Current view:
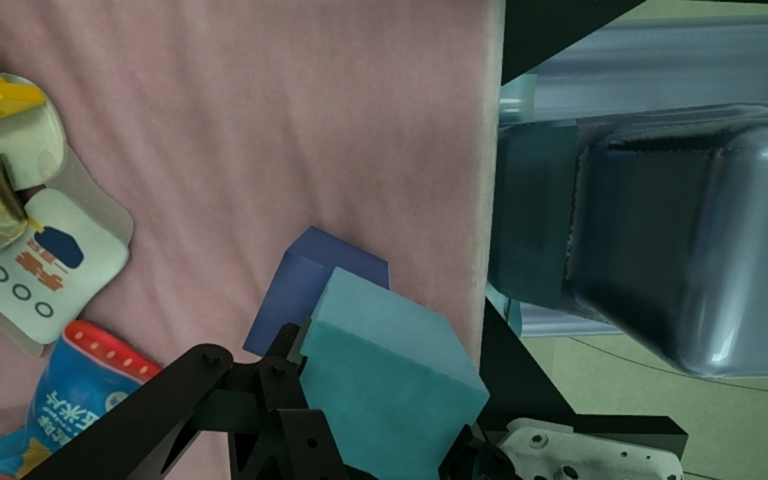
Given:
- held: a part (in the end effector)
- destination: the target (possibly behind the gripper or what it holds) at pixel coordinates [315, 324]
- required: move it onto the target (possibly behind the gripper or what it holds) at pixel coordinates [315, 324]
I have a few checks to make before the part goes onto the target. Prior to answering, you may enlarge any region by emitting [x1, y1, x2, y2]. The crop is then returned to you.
[160, 60, 580, 480]
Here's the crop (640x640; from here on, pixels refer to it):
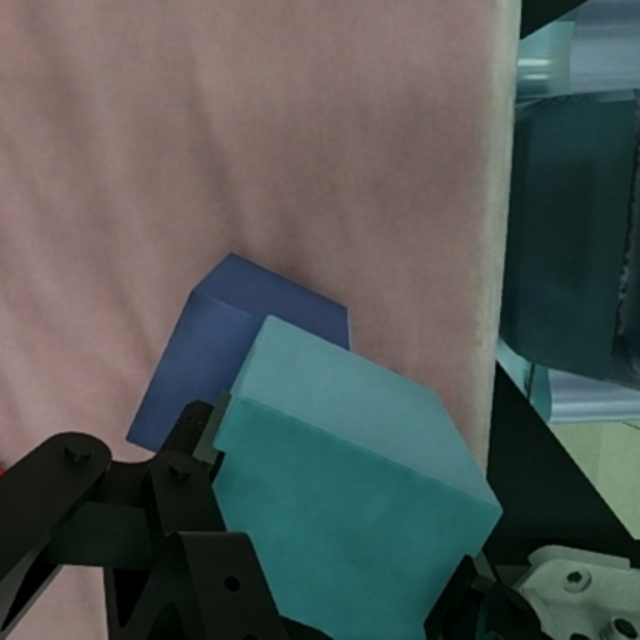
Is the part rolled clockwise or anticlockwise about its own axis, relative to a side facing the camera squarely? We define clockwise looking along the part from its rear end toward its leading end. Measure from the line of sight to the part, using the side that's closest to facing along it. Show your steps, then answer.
Across its leading end, its midline runs from (228, 394) to (393, 467)
Square to the camera, that would run from (219, 431) to (404, 431)
So it's rolled about 25° clockwise
Answer: Clockwise
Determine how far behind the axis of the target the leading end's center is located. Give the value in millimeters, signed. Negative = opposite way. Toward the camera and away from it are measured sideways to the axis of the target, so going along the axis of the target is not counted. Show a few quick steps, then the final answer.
Leading end at (313, 431), target at (236, 402)
Gap along the axis ≈ 6.3 mm
Pushed straight on, it lands at (313, 422)
Its miss has a component of 3.6 px away from the viewer
Scale that way ≈ 2.28 px/mm
Offset = 3.6 / 2.28 = 1.6 mm
Answer: +1.6
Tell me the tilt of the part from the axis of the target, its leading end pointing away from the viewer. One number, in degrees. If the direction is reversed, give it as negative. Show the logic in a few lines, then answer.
If it were straight, the part would be seen about 32° from end-on
It's seen about 28° from end-on
Its rear end leans 32 - 28 = 4° toward the viewer, so its leading end points away from the viewer
Answer: +4
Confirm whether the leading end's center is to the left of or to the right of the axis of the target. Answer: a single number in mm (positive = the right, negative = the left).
+31.4
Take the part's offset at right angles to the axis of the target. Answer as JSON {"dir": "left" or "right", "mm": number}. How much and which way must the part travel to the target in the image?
{"dir": "left", "mm": 31.4}
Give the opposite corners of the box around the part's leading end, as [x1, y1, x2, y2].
[190, 312, 436, 539]
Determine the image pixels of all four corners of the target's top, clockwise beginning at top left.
(191, 287), (354, 362), (275, 505), (122, 441)
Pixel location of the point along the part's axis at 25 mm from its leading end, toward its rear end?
(312, 468)
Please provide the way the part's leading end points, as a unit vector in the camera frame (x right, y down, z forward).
[-0.05, -0.18, 0.98]
